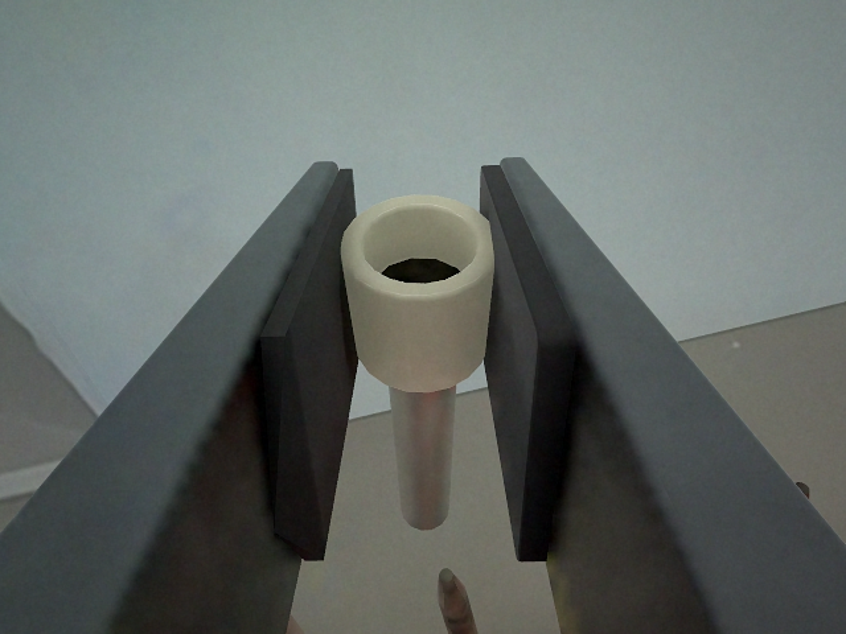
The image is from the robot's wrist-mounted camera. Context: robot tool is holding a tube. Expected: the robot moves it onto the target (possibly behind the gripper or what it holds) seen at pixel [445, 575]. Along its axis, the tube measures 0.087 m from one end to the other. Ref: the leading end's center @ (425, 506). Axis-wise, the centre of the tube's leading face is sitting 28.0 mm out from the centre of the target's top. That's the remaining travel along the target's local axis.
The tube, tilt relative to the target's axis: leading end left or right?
Left
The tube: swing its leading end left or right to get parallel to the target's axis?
Right
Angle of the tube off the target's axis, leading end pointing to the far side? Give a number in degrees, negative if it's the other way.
+11
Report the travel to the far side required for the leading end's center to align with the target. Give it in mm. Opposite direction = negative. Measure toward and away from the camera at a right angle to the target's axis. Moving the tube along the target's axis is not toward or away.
-4.3
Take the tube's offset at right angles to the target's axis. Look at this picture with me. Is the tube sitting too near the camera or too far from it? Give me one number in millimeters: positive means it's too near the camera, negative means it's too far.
-4.3 mm
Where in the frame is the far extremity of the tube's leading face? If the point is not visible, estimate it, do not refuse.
(419, 484)
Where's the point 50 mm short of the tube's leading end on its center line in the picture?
(422, 393)
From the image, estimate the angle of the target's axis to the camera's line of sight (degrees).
27°
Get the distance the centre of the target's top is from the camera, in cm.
16.9 cm
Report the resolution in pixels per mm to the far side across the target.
3.6
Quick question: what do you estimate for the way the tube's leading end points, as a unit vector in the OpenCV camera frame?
[0.01, 0.67, 0.74]
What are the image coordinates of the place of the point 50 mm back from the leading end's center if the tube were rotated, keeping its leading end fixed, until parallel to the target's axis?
(382, 364)
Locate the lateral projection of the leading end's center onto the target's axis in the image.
(429, 521)
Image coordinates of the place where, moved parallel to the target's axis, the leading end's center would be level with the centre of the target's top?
(441, 561)
